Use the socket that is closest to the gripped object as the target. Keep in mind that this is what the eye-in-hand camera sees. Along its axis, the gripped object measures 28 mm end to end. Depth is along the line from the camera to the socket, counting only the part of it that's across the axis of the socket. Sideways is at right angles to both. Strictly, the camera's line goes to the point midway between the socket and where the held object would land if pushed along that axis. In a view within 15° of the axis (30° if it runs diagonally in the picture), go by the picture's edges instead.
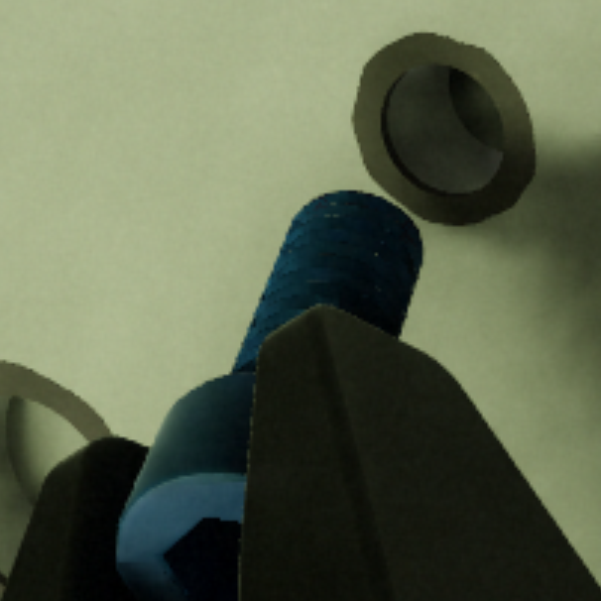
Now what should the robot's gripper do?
Swing the gripped object's rear end 22° toward the top of the picture and 4° further from the camera, pivoting on its leading end. Move the gripped object 3.0 mm toward the top of the picture and 3.8 mm nearer to the camera. Then slide it straight in.
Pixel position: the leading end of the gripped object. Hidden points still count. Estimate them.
(357, 242)
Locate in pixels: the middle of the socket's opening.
(441, 131)
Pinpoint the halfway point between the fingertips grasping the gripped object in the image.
(240, 425)
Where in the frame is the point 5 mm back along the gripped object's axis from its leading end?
(339, 291)
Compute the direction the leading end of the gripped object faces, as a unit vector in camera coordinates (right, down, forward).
[0.20, -0.50, 0.84]
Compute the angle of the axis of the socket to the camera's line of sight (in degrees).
32°
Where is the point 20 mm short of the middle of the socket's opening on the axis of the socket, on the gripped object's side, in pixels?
(280, 230)
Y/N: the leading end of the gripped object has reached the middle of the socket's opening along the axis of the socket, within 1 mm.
no
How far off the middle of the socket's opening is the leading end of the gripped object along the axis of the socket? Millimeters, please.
9.0 mm
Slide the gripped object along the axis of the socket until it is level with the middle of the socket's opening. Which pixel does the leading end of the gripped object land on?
(424, 197)
